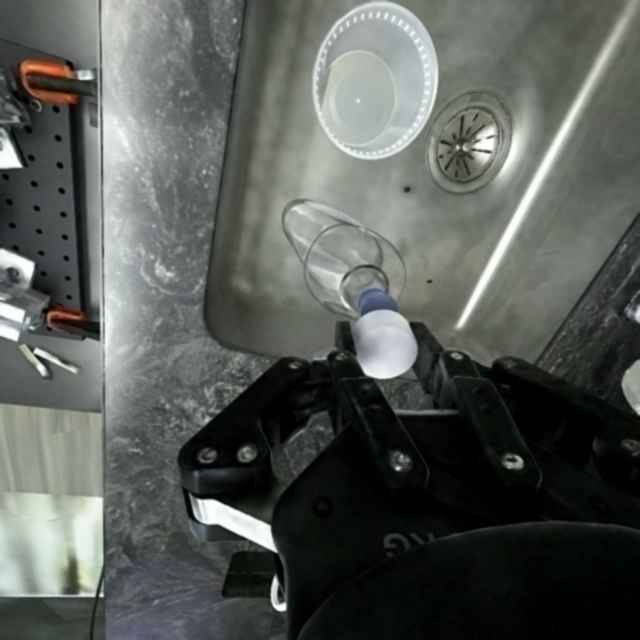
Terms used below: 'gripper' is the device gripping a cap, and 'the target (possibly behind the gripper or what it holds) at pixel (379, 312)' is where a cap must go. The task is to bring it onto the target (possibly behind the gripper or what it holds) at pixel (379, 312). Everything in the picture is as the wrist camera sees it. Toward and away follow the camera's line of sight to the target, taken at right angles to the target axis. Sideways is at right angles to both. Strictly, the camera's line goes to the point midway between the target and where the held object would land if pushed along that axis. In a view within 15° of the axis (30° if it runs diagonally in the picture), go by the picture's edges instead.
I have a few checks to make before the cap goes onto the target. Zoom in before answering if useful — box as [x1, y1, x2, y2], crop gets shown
[310, 280, 440, 410]
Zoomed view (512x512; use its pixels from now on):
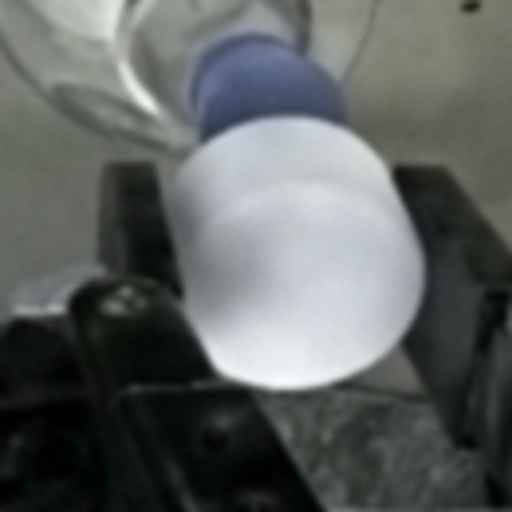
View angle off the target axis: 31 degrees
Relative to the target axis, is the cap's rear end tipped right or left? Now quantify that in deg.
Left, 6 degrees
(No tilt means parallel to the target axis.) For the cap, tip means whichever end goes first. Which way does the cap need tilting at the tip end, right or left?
Left
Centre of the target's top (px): [273, 128]
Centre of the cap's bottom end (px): [276, 219]
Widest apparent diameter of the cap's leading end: 238 px
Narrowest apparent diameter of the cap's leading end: 195 px
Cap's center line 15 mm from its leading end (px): [297, 282]
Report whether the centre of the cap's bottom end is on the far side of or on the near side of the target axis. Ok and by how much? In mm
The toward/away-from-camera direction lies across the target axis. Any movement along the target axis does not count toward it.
Far side, 10 mm
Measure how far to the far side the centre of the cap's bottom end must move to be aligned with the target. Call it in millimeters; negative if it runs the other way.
-10
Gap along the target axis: 5 mm
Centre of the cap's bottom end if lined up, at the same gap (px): [284, 144]
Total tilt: 7 degrees
